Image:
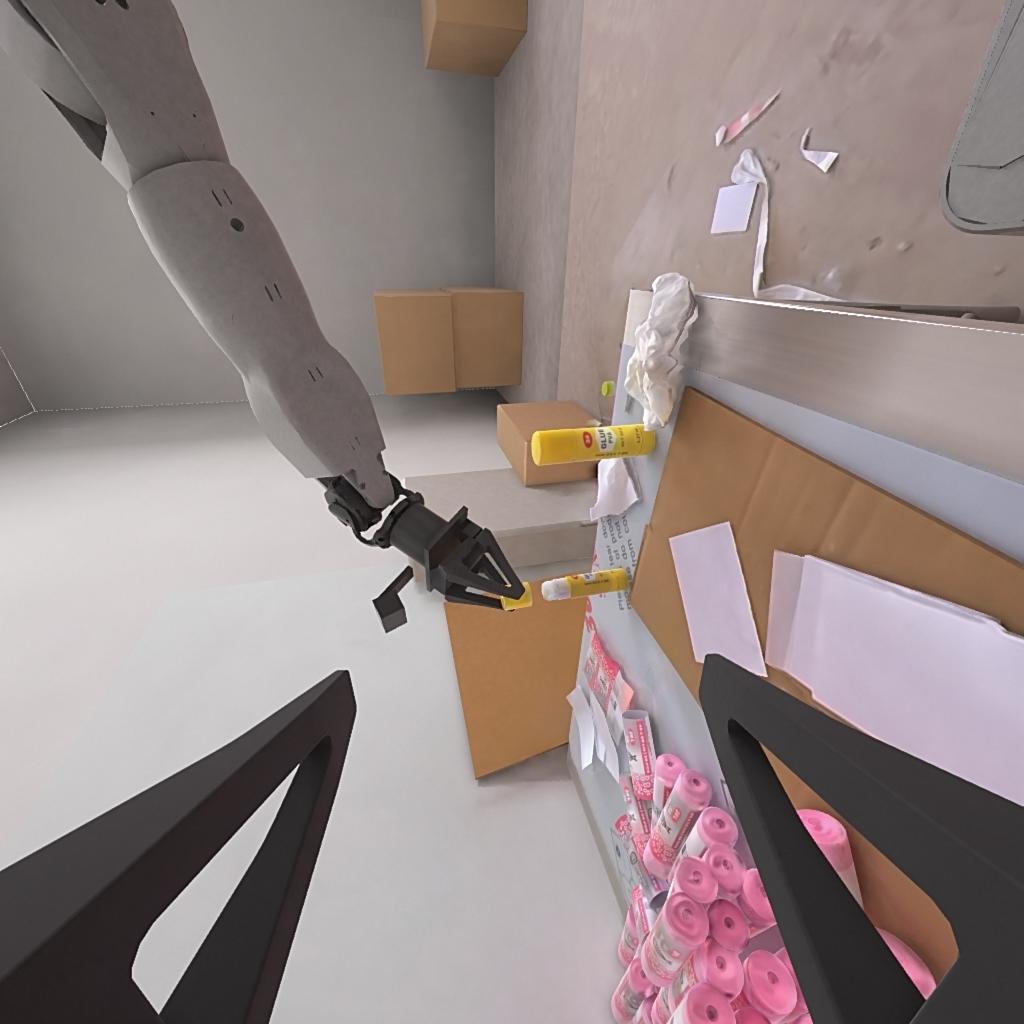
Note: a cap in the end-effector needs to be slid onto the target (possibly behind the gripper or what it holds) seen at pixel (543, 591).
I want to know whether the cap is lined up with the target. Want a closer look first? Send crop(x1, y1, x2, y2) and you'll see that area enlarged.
crop(470, 540, 570, 640)
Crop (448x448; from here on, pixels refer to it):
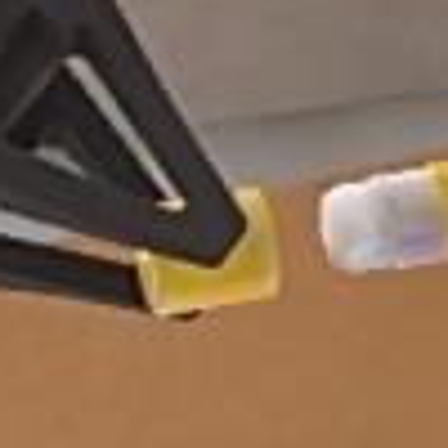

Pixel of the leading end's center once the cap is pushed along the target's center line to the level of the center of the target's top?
x=329, y=231

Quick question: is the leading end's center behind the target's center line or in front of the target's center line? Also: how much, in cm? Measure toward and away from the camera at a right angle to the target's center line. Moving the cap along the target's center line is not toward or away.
Unclear from this view: probably between 1.30 cm in front and 0.40 cm behind. I'd look again from closer, or from another side.

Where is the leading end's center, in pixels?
x=263, y=241

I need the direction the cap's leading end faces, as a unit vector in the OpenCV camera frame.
[0.97, -0.12, 0.23]

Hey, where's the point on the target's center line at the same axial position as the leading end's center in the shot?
x=261, y=242

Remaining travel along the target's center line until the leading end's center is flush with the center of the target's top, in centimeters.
1.68 cm

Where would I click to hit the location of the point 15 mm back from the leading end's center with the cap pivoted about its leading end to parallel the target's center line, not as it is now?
x=203, y=251

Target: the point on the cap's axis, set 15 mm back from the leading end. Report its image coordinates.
x=203, y=252

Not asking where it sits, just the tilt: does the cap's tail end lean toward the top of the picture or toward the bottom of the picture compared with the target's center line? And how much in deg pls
1° down

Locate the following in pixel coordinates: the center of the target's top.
x=327, y=232

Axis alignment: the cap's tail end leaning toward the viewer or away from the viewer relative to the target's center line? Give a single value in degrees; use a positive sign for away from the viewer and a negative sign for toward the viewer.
0
